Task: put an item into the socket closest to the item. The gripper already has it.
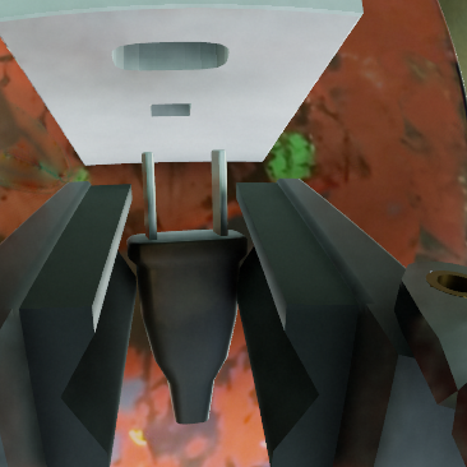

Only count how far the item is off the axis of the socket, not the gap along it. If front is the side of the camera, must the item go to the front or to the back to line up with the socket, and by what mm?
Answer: To the back, 4.4 mm.
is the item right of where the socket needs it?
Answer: yes
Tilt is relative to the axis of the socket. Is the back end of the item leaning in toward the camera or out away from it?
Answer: away
